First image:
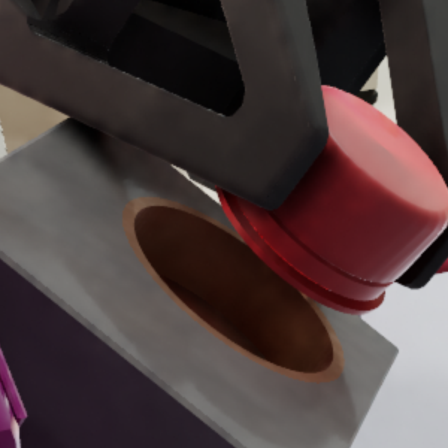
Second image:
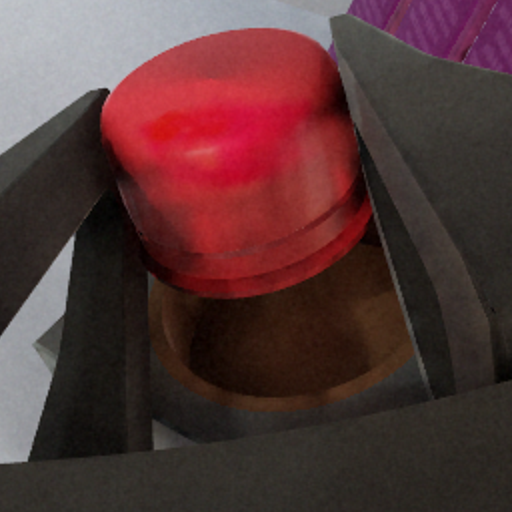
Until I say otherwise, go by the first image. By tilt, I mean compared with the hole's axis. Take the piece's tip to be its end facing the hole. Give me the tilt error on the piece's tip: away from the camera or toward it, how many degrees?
Away from the camera, 4.1°
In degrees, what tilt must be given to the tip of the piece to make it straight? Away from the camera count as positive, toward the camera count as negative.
-4.1°
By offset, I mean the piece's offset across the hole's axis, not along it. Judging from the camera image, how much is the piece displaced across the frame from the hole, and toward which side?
2.8 mm toward the right
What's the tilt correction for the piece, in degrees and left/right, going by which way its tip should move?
3.2° right
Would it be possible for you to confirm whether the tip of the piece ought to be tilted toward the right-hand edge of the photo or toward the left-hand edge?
It ought to be tilted toward the right-hand edge.
